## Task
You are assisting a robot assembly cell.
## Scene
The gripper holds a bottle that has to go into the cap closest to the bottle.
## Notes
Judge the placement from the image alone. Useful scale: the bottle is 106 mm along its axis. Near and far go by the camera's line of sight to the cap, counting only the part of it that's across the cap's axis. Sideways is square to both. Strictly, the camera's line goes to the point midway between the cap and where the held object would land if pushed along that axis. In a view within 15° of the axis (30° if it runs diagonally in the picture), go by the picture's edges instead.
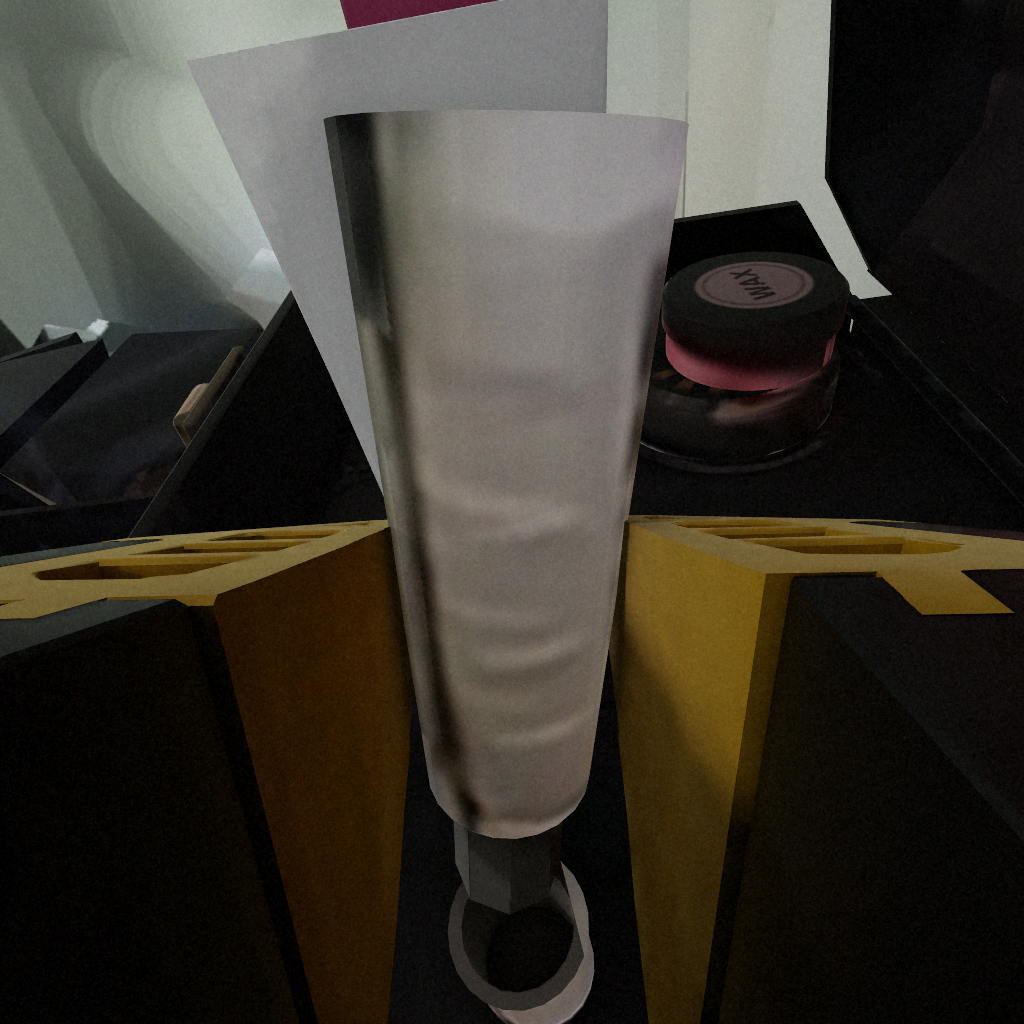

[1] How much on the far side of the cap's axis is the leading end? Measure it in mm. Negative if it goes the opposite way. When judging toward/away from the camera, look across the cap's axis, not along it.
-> +6.8
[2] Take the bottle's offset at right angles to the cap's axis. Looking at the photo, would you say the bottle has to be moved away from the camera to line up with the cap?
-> No
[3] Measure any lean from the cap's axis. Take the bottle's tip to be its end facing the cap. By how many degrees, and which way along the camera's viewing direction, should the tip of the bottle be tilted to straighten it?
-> 9° away from the camera
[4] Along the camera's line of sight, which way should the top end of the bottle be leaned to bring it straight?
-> Toward the camera
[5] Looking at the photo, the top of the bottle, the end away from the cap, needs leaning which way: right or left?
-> left
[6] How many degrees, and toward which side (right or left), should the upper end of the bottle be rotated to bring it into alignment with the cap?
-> 13° to the left
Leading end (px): (507, 861)
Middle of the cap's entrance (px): (517, 922)
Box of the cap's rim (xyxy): [462, 862, 574, 991]
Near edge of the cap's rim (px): (542, 985)
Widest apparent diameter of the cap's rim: 130 px
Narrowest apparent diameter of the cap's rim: 112 px
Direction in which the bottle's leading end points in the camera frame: [0.00, 0.88, 0.47]
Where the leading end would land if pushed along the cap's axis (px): (513, 876)
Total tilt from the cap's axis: 16°
